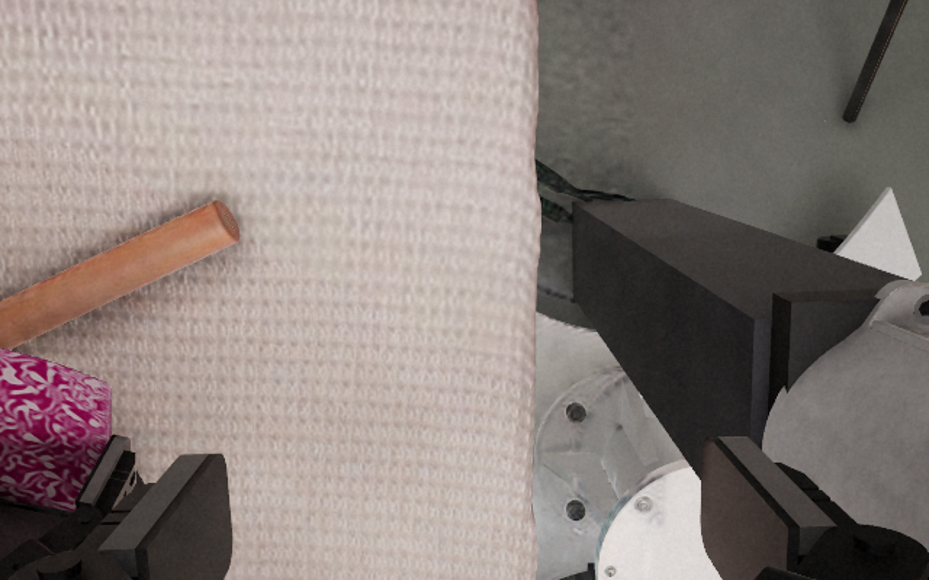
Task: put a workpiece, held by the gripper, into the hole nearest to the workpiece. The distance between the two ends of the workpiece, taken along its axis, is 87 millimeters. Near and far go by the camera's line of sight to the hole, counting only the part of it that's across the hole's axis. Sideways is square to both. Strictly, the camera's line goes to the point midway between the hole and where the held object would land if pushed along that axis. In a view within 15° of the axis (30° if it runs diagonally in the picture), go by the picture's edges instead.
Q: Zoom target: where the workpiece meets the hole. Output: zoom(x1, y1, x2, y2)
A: zoom(0, 260, 300, 560)
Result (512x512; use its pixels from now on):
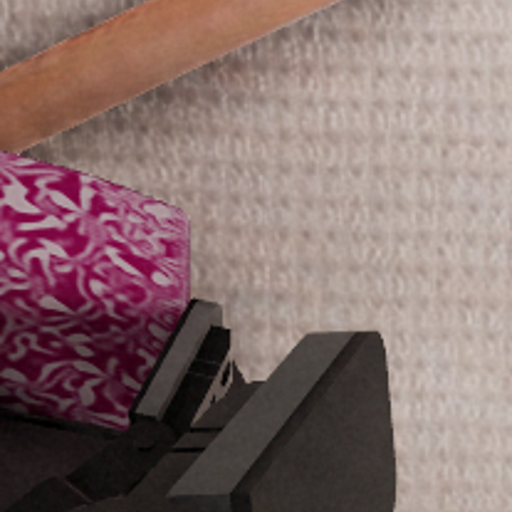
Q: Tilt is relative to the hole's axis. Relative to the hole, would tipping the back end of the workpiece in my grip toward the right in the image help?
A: Yes
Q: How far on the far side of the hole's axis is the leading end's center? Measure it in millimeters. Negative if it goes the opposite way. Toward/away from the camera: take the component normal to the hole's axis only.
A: -1
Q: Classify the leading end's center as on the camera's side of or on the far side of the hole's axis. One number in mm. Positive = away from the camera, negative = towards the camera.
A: -1
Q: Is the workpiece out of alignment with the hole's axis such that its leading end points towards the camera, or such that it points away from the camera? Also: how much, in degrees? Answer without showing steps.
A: away, 17 degrees
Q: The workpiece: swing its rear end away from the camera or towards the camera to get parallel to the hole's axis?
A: away
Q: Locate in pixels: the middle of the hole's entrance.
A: [82, 431]
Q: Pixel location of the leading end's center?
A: [83, 425]
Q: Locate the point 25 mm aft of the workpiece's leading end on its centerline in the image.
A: [82, 358]
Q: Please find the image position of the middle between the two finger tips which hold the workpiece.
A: [82, 299]
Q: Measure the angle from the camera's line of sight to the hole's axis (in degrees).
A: 60 degrees
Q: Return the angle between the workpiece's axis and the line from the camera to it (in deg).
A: 44 degrees
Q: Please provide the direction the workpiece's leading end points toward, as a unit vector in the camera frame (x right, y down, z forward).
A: [-0.23, 0.84, 0.49]
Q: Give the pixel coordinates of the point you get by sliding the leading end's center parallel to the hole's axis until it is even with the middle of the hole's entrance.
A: [82, 432]
